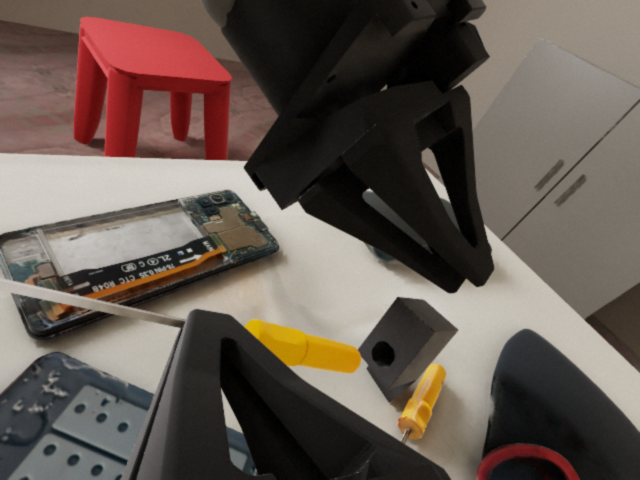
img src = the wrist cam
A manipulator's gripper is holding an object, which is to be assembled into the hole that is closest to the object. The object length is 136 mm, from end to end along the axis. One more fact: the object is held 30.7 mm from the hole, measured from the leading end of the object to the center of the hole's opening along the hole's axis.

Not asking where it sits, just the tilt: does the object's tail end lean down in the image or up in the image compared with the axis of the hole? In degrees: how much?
up, 14°

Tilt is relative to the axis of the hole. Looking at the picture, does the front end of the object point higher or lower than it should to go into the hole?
lower

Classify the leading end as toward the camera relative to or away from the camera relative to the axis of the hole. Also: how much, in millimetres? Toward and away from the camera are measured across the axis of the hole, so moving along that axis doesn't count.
toward, 3 mm

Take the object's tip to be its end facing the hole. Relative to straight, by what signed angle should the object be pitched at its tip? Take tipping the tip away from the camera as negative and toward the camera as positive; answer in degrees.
-8°

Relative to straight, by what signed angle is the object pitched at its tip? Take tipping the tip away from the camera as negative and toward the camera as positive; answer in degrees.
+8°

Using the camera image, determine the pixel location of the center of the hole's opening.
(382, 354)

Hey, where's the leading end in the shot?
(353, 360)

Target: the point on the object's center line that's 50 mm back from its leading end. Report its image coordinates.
(251, 338)

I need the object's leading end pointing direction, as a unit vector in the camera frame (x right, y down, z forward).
[0.74, 0.35, 0.57]

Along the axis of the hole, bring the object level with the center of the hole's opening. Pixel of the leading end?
(388, 354)

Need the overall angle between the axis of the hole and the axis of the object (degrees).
16°
